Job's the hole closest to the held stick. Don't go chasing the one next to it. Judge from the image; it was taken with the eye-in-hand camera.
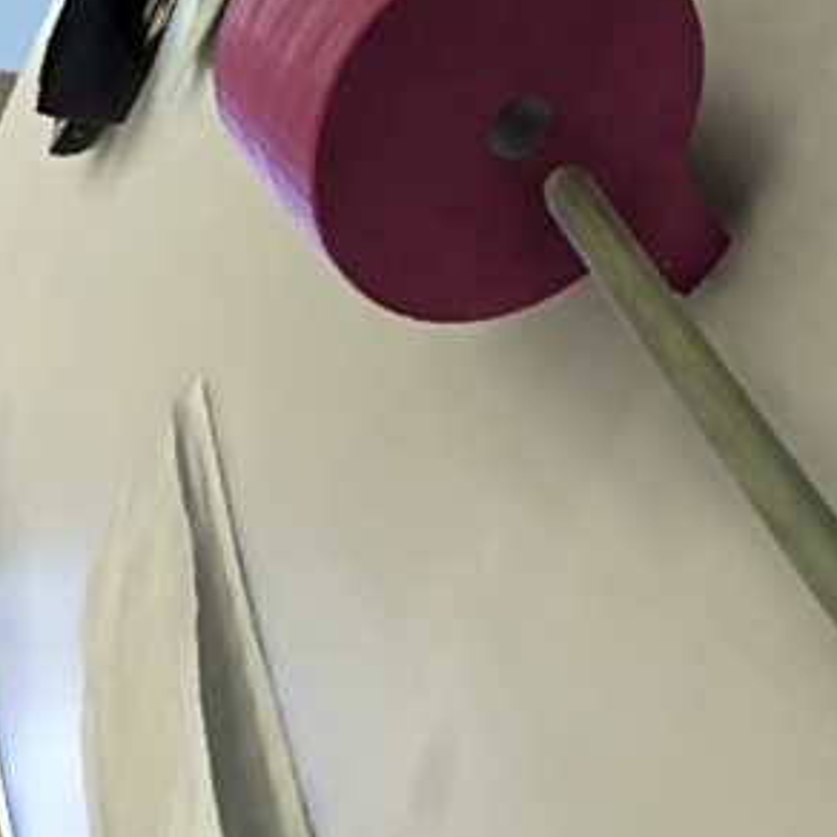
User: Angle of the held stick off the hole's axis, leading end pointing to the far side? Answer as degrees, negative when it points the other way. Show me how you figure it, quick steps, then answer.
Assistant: Leading end at [560, 179]
30 mm back along its center line: [686, 361]
If it were straight, that would be at [717, 288]
The difference has a component of 25.0 px to the far side
At about 8.69 px/mm, that's 25.0 / 8.69 = 2.9 mm
Its rear end leans asin(2.9 / 30) = 6° that way, so its leading end points to the near side
Answer: -6
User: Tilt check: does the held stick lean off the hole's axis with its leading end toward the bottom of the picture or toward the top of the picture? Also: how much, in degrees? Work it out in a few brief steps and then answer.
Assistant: Leading end at [560, 179]
30 mm back along its center line: [686, 361]
If it were straight, that would be at [717, 288]
The difference has a component of 79.6 px toward the bottom of the picture
At about 12.68 px/mm, that's 79.6 / 12.68 = 6.3 mm
Its rear end leans asin(6.3 / 30) = 12° that way, so its leading end points toward the top of the picture
Answer: up, 12°
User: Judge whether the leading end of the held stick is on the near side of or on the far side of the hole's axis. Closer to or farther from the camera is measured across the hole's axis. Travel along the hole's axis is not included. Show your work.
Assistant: Leading end at [560, 179], hole at [519, 127]
Gap along the axis ≈ 2.4 mm
Pushed straight in, it lands at [550, 172]
Its miss has a component of 52.1 px to the far side
Scale that way ≈ 8.21 px/mm
Offset = 52.1 / 8.21 = 6.3 mm
Answer: far side
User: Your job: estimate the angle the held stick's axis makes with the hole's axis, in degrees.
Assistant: 13°
